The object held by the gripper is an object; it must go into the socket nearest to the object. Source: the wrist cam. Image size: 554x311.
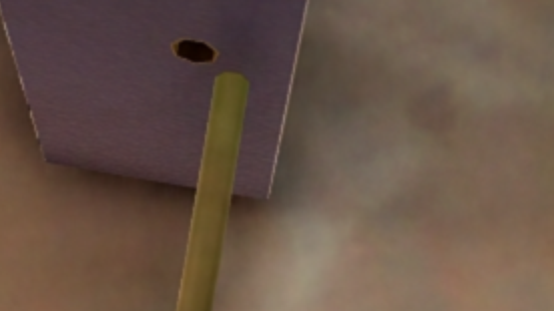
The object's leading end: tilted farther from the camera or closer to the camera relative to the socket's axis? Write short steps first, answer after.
Leading end at x=232, y=81
20 mm back along its center line: x=203, y=244
If it were straight, that would be at x=200, y=250
The difference has a component of 5.8 px closer to the camera
At about 3.17 px/mm, that's 5.8 / 3.17 = 1.8 mm
Its tail end leans asin(1.8 / 20) = 5° that way, so its leading end points farther from the camera
Final answer: Farther

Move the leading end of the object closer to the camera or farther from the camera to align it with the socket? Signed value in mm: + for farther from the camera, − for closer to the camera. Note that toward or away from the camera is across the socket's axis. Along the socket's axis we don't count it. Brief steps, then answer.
Leading end at x=232, y=81, socket at x=194, y=51
Gap along the axis ≈ 2.9 mm
Pushed straight in, it lands at x=236, y=57
Its miss has a component of 2.5 px closer to the camera
Scale that way ≈ 4.56 px/mm
Offset = 2.5 / 4.56 = 0.5 mm
Final answer: 0.5

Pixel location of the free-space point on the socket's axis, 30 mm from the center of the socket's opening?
x=144, y=306

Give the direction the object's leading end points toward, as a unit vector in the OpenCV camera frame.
[0.17, -0.94, 0.29]

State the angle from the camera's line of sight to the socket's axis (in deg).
61°
